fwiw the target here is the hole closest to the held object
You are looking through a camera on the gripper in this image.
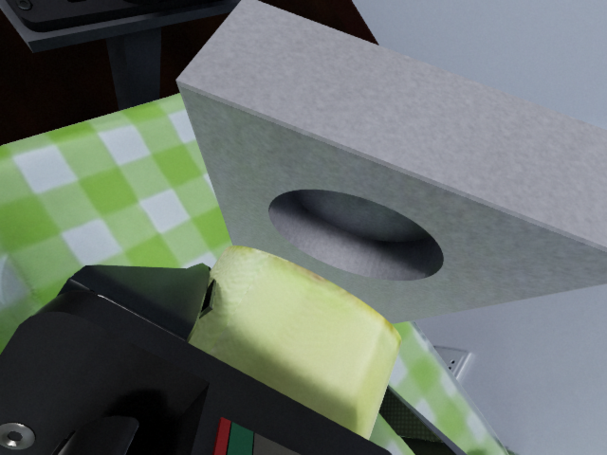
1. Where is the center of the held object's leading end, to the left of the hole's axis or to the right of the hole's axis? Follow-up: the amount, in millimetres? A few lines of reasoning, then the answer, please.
Leading end at [307, 298], hole at [348, 243]
Gap along the axis ≈ 33.5 mm
Pushed straight in, it lands at [331, 233]
Its miss has a component of 18.7 px left
Scale that way ≈ 2.06 px/mm
Offset = 18.7 / 2.06 = 9.1 mm
So: Left, 9.1 mm

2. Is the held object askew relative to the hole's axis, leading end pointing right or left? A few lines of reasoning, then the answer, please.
Leading end at [307, 298]
30 mm back along its center line: [273, 365]
If it were straight, that would be at [281, 369]
The difference has a component of 8.2 px left
At about 2.51 px/mm, that's 8.2 / 2.51 = 3.3 mm
Its back end leans asin(3.3 / 30) = 6° that way, so its leading end points right
So: Right

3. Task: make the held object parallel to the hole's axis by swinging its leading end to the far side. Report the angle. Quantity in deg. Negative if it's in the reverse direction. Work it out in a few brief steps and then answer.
If it were straight, the held object would be seen about 79° from end-on
It's seen about 79° from end-on
Its back end leans 79 - 79 = 0°
So: 0

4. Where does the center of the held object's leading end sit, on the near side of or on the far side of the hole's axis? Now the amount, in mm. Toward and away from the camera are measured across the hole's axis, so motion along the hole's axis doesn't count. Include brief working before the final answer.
Leading end at [307, 298], hole at [348, 243]
Gap along the axis ≈ 33.5 mm
Pushed straight in, it lands at [331, 233]
Its miss has a component of 3.4 px to the near side
Scale that way ≈ 0.82 px/mm
Offset = 3.4 / 0.82 = 4.1 mm
So: Near side, 4.1 mm

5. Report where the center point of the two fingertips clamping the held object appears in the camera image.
[277, 328]

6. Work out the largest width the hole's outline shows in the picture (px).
183 px

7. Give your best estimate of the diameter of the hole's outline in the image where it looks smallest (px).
74 px

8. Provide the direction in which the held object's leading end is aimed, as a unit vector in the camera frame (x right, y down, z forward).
[0.46, -0.80, 0.39]

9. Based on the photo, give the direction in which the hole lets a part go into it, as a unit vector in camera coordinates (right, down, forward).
[0.36, -0.85, 0.39]
